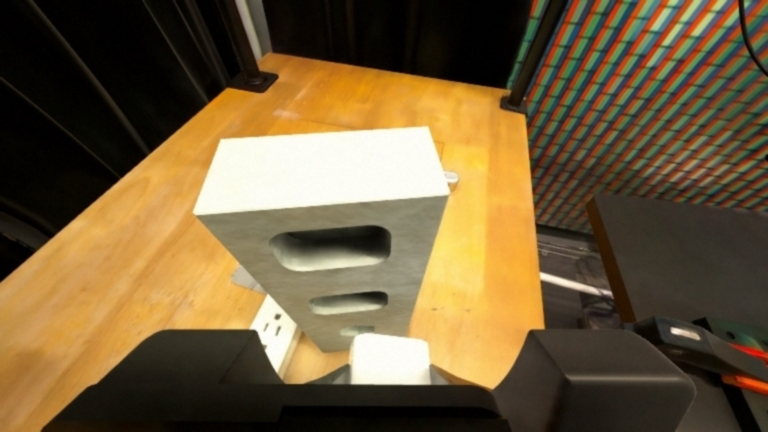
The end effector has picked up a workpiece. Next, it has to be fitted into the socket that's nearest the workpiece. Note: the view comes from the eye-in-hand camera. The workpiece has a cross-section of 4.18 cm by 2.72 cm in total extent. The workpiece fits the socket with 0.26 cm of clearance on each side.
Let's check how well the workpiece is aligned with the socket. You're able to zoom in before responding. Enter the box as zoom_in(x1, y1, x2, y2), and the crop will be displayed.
zoom_in(260, 192, 500, 432)
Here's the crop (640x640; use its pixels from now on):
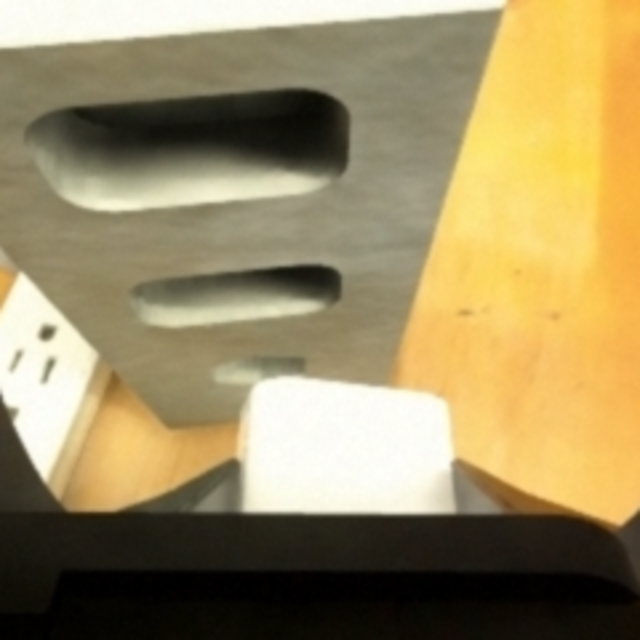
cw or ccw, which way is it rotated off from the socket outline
cw
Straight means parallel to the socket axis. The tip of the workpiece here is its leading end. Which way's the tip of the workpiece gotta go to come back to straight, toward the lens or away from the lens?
Toward
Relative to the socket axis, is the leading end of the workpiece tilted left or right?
right
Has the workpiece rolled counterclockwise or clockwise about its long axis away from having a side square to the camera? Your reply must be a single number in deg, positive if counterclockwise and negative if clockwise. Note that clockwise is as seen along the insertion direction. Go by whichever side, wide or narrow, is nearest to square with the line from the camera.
-16.3
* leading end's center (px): (343, 410)
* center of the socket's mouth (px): (238, 297)
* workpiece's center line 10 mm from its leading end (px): (343, 461)
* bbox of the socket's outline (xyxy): [125, 264, 341, 326]
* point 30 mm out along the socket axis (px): (243, 445)
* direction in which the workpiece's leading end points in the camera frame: [0.01, -0.69, 0.72]
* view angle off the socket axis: 71.1°
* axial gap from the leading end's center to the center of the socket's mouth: 25 mm
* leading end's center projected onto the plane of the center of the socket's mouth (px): (330, 293)
